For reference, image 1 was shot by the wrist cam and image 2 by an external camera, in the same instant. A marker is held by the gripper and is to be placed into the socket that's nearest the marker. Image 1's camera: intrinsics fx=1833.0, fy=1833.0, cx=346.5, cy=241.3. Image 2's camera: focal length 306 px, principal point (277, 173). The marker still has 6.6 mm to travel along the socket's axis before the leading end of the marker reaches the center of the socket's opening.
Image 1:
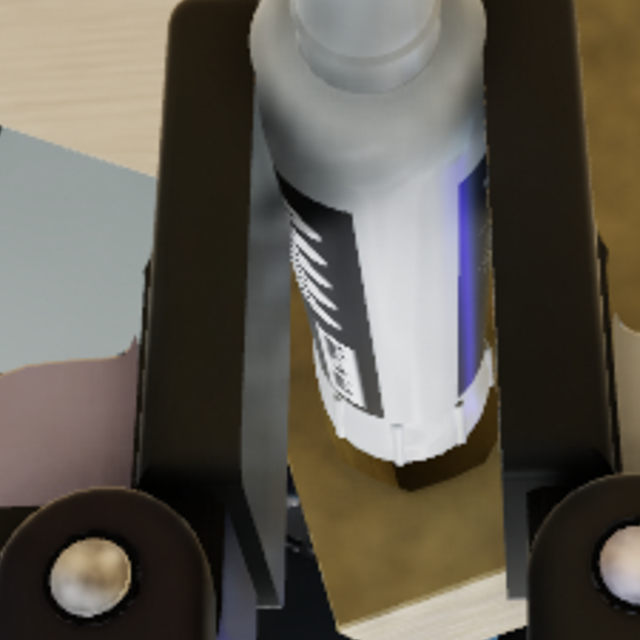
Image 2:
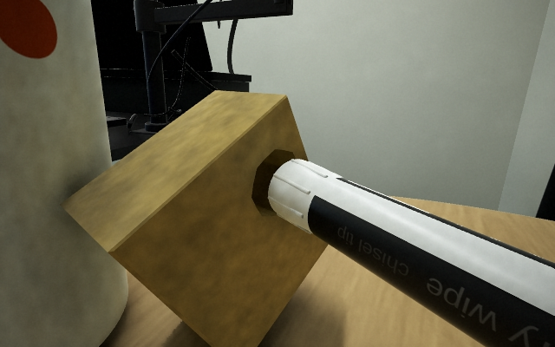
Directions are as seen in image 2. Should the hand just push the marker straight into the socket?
No. Tilt the marker's back end 7 degrees up in the image and 10 degrees away from the camera, pivoting on its leading end. Then guide it straight in.
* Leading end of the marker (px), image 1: (404, 379)
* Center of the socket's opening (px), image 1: (416, 389)
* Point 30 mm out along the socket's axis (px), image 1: (347, 319)
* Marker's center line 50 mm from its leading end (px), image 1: (391, 239)
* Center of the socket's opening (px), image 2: (277, 183)
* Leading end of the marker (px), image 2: (292, 187)
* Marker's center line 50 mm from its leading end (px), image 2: (449, 269)
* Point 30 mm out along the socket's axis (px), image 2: (359, 209)
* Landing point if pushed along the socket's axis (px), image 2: (277, 182)
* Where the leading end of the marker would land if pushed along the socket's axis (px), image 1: (418, 393)
